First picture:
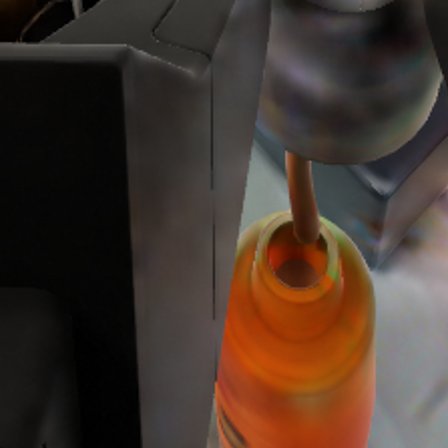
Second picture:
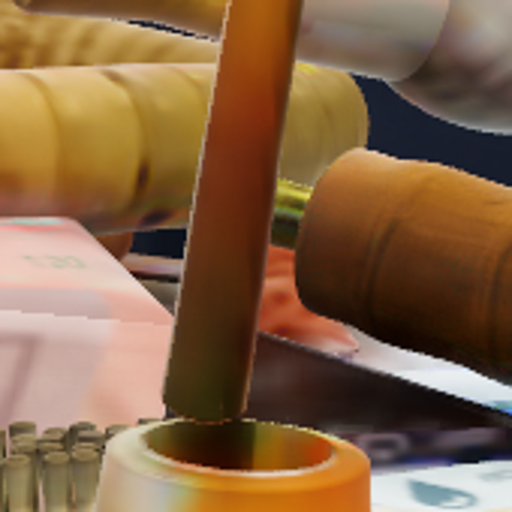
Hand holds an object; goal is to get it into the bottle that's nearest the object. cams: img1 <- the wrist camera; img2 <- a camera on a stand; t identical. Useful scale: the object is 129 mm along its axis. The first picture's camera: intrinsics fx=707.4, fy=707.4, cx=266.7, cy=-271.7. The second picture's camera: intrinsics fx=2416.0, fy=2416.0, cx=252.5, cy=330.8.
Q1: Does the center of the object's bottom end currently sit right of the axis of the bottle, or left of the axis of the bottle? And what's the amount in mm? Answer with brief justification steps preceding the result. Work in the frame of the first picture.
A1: Bottom at (306, 230), bottle at (298, 253)
Gap along the axis ≈ 1.2 mm
Pushed straight in, it lands at (306, 232)
Its miss has a component of 7.8 px right
Scale that way ≈ 4.01 px/mm
Offset = 7.8 / 4.01 = 1.9 mm
So: Right, 1.9 mm
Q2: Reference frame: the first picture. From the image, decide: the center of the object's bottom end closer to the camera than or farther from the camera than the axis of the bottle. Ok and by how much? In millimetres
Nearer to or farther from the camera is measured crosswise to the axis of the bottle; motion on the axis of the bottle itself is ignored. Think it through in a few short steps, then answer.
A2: The first picture: bottom at (306, 230), bottle at (298, 253)
The second picture: bottom at (200, 412), bottle at (239, 444)
Let g be the gap along the axis, d the offset away from the first picture's camera, and s the offset to the right in the first picture
s ≈ 1.9 mm
In the first picture it looks 5.0 mm out along the axis: 0.43 g + 0.9 d - 0.01 s = 5.0
In the second picture it looks 2.3 mm out along the axis: 0.96 g + 0.14 d + 0.24 s = 2.3
Solving: g = 1.2 mm, d = 5.0 mm
So: Farther, 5.0 mm
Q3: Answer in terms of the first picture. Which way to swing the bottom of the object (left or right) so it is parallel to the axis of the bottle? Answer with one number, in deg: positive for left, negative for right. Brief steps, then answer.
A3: Bottom at (306, 230)
50 mm back along its center line: (315, 141)
If it were straight, that would be at (312, 104)
The difference has a component of 4.2 px right
At about 4.67 px/mm, that's 4.2 / 4.67 = 0.9 mm
Its upper end leans asin(0.9 / 50) = 1° that way, so its bottom points left
So: -1
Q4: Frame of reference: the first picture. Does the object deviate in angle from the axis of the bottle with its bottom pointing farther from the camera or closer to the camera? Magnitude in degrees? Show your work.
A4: Bottom at (306, 230)
50 mm back along its center line: (315, 141)
If it were straight, that would be at (312, 104)
The difference has a component of 35.0 px closer to the camera
At about 4.45 px/mm, that's 35.0 / 4.45 = 7.9 mm
Its upper end leans asin(7.9 / 50) = 9° that way, so its bottom points farther from the camera
So: Farther, 9 degrees
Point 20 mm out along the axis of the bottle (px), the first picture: (299, 208)
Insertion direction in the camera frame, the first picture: [0.00, 0.88, 0.47]
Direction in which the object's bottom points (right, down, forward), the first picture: [0.00, 0.80, 0.60]
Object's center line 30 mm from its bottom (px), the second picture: (281, 49)
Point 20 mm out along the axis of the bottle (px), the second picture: (257, 193)
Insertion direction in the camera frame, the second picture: [-0.07, 0.97, 0.23]
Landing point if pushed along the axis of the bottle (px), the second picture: (199, 427)
